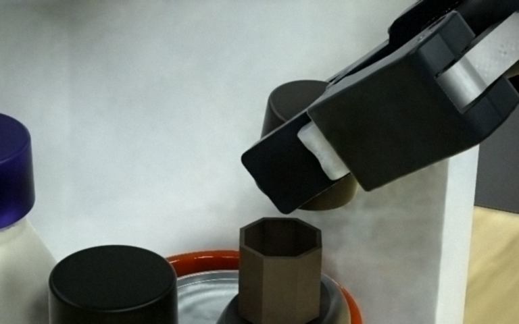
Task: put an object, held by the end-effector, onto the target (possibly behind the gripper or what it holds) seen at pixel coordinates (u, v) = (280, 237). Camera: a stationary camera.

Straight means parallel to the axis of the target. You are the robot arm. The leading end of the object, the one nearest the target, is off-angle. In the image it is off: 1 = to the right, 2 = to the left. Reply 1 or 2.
2
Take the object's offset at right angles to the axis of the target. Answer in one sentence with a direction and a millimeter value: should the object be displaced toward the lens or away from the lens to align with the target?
It should be displaced 12.9 mm toward the lens.
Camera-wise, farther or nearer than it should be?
Farther
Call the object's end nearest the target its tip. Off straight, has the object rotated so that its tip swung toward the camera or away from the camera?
Away from the camera
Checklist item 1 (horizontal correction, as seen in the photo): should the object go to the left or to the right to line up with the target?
Left
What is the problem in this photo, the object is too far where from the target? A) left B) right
B
